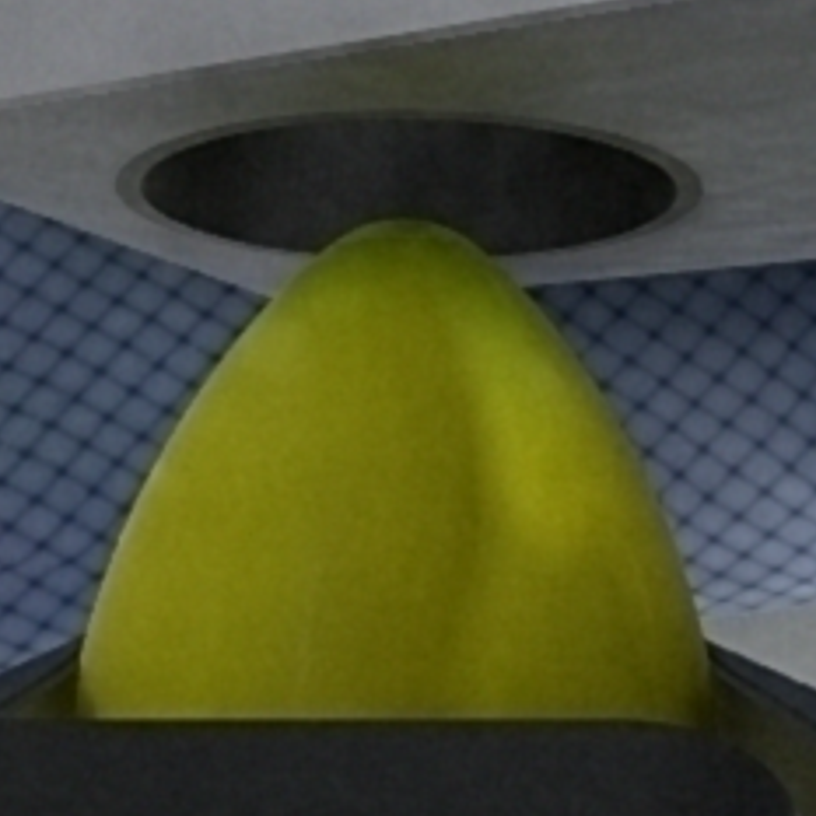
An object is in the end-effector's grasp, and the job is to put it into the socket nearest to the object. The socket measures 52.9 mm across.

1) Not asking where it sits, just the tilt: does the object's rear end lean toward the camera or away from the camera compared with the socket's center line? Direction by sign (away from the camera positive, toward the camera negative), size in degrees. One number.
9
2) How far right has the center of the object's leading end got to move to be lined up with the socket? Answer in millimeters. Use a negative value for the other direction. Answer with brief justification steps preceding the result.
Leading end at (405, 219), socket at (410, 199)
Gap along the axis ≈ 2.8 mm
Pushed straight in, it lands at (406, 190)
Its miss has a component of 4.2 px left
Scale that way ≈ 10.16 px/mm
Offset = 4.2 / 10.16 = 0.4 mm
=> 0.4
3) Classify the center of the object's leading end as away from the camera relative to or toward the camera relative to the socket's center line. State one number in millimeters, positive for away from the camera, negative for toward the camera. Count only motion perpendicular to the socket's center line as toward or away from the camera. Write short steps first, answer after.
Leading end at (405, 219), socket at (410, 199)
Gap along the axis ≈ 2.8 mm
Pushed straight in, it lands at (406, 190)
Its miss has a component of 9.6 px toward the camera
Scale that way ≈ 2.66 px/mm
Offset = 9.6 / 2.66 = 3.6 mm
=> -3.6
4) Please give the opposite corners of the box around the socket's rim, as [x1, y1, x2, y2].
[140, 119, 677, 259]
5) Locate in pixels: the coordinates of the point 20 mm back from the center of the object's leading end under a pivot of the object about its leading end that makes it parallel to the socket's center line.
(401, 445)
